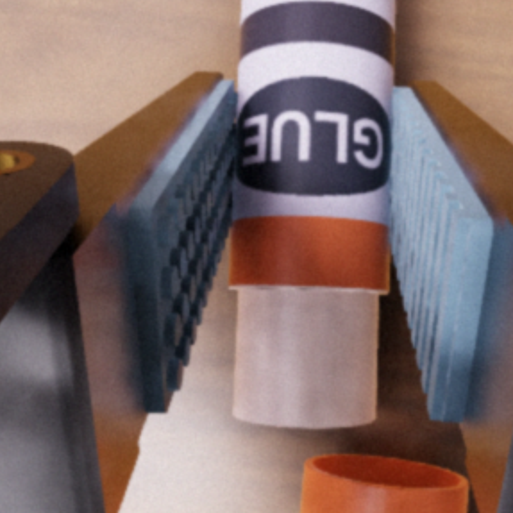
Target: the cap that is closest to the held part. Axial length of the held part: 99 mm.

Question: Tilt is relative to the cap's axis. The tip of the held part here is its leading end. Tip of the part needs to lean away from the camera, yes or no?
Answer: No
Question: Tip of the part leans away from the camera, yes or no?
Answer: Yes
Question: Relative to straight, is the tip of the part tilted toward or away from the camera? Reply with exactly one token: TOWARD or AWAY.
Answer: AWAY
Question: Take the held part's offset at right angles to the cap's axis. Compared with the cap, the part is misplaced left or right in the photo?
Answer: Left
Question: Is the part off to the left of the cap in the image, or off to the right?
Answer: It's off to the left.
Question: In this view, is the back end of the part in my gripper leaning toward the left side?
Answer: Yes
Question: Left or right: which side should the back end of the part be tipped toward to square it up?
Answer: Right
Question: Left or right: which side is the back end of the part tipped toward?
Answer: Left
